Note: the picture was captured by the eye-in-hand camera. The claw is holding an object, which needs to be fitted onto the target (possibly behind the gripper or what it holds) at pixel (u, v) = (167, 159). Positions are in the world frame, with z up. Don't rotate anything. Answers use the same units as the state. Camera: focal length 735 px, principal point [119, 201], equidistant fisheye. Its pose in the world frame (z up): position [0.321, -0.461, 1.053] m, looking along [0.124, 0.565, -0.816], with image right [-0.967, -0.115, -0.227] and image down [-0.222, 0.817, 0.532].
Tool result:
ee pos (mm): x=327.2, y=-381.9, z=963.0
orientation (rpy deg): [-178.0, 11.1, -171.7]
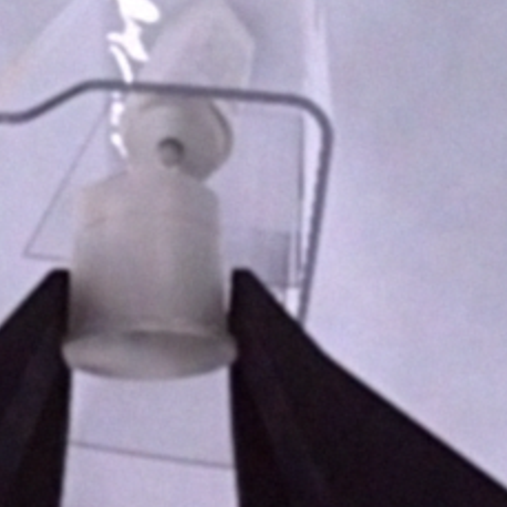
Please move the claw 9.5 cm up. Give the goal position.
x=327.2, y=-381.9, z=1058.0
